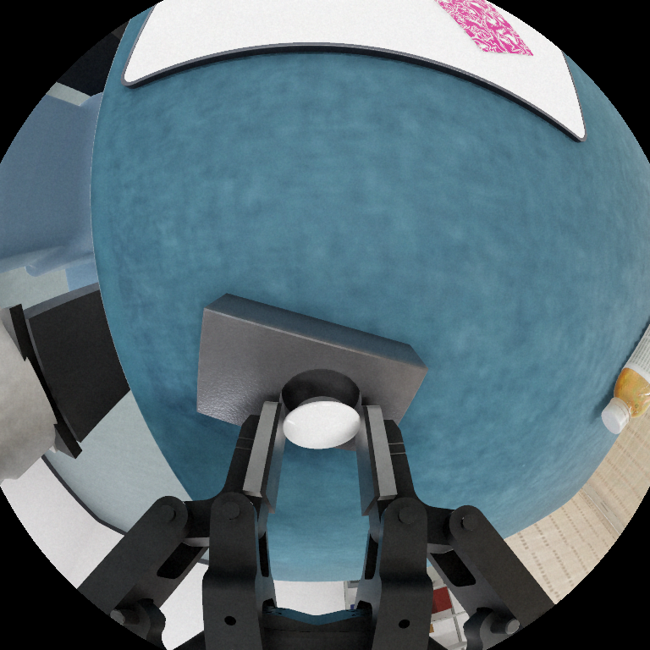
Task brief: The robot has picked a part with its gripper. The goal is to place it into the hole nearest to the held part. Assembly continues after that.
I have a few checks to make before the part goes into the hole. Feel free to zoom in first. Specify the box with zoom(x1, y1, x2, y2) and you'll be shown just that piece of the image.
zoom(220, 300, 400, 480)
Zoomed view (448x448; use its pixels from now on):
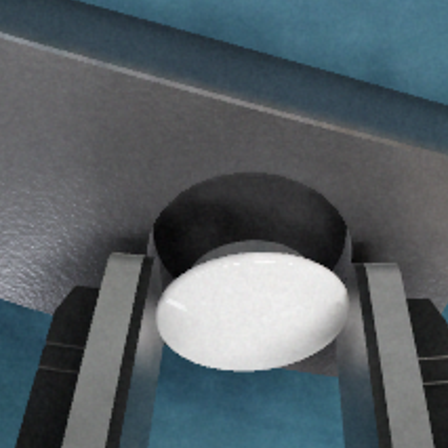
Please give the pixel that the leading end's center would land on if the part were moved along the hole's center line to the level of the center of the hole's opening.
(249, 263)
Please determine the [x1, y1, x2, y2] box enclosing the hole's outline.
[147, 172, 351, 332]
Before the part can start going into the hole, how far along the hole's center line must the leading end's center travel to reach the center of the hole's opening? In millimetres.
4.8 mm
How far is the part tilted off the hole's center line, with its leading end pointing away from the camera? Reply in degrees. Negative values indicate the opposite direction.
-11
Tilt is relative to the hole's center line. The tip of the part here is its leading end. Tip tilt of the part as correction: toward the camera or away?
As correction, the tip should be tilted 11° away from the camera.
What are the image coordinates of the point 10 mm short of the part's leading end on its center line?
(255, 334)
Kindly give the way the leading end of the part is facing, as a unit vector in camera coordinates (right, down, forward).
[-0.09, -0.51, 0.86]
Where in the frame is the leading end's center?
(249, 281)
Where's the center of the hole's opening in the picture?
(249, 260)
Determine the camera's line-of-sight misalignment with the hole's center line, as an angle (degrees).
38
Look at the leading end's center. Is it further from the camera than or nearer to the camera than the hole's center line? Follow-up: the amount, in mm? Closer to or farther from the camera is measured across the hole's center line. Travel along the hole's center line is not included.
0.6 mm further
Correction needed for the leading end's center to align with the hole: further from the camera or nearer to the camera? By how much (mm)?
0.6 mm nearer
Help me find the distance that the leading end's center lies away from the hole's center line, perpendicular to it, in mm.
0.6
